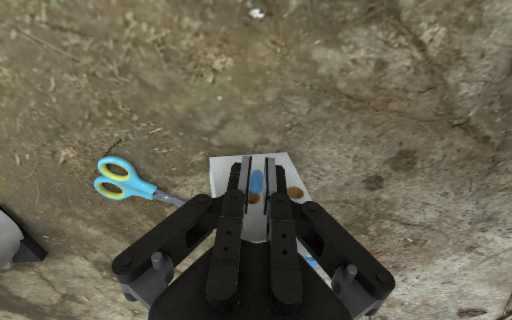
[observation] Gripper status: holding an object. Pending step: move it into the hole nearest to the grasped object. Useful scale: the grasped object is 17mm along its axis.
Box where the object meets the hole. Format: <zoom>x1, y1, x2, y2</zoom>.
<zoom>210, 140, 310, 240</zoom>
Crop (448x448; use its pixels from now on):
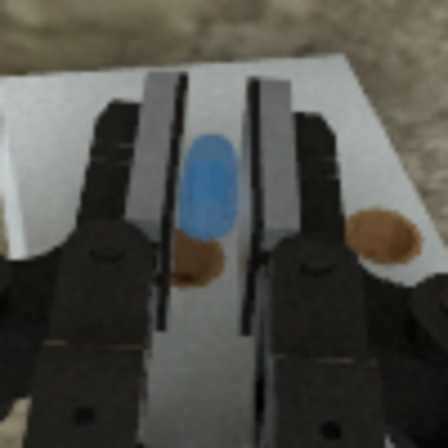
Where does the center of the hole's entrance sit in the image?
(183,256)
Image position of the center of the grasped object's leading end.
(205,217)
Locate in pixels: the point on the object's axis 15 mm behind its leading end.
(211,157)
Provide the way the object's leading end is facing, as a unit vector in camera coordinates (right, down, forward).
[-0.07, 0.74, 0.67]
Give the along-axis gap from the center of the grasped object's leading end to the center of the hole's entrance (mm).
8.4 mm
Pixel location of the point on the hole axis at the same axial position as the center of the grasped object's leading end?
(187,223)
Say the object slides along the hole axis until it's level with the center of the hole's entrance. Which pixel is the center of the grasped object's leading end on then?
(201,250)
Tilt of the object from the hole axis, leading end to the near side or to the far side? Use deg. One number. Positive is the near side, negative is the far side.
-4.7
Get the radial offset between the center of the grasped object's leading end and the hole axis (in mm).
3.7 mm
